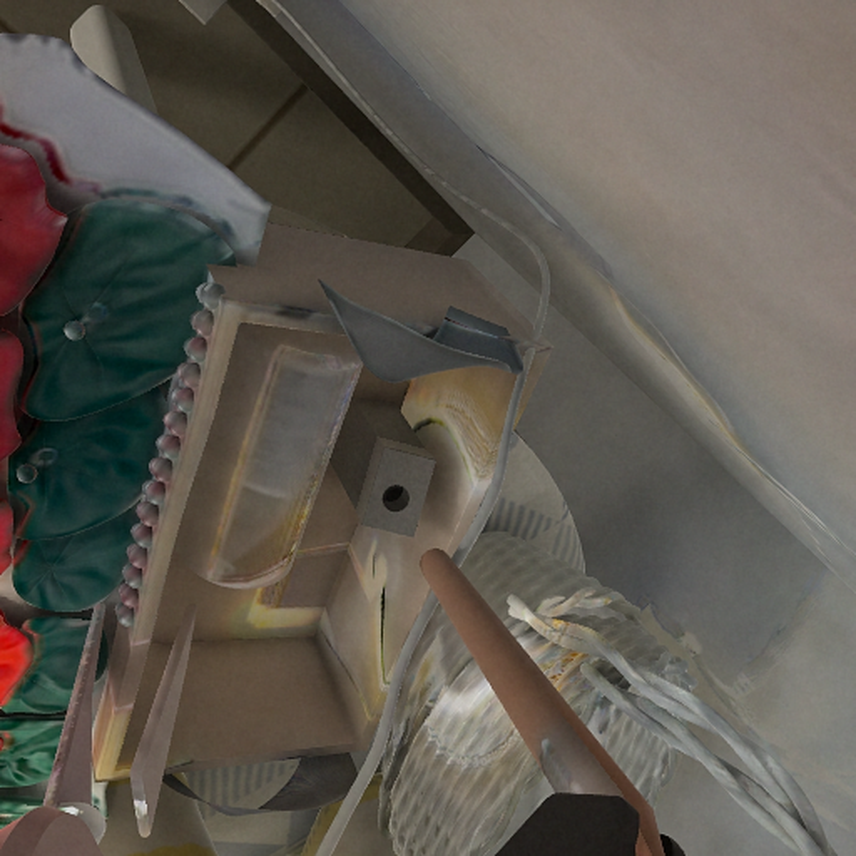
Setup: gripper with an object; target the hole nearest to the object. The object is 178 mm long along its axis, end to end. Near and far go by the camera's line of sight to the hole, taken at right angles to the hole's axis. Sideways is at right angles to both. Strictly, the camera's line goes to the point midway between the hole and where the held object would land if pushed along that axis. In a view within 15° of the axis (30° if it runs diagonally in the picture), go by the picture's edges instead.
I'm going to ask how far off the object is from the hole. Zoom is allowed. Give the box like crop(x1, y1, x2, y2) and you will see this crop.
crop(310, 480, 480, 650)
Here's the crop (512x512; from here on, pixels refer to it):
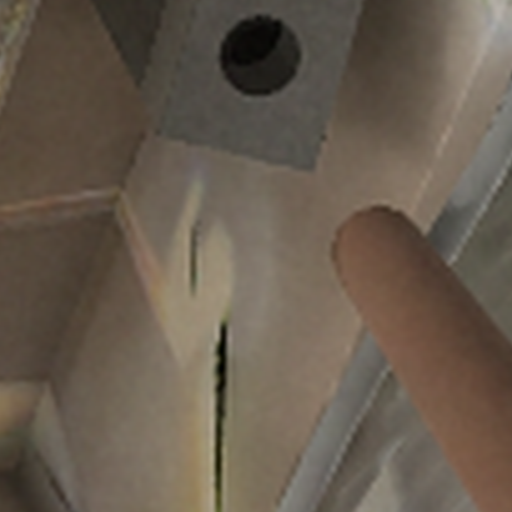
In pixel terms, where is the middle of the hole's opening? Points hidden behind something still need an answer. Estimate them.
[260, 56]
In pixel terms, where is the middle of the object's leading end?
[377, 252]
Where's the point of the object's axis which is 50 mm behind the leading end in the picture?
[468, 381]
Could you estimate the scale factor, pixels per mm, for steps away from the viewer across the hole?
7.6
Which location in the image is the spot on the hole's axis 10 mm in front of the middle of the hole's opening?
[271, 74]
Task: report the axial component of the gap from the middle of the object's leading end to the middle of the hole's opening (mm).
81.1 mm
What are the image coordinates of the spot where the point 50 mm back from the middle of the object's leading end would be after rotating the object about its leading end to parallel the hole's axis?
[485, 429]
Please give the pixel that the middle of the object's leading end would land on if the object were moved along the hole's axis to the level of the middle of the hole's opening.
[266, 67]
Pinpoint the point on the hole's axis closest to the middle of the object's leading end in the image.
[369, 237]
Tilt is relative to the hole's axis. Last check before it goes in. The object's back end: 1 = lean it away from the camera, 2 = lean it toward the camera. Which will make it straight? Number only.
1
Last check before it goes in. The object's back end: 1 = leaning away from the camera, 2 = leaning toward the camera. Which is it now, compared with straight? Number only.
2
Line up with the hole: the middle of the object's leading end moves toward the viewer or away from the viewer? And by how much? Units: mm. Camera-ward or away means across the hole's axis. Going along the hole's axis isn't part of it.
toward, 1.7 mm
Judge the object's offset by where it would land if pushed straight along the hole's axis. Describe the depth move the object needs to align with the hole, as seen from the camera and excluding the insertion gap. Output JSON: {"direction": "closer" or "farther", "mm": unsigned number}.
{"direction": "closer", "mm": 1.7}
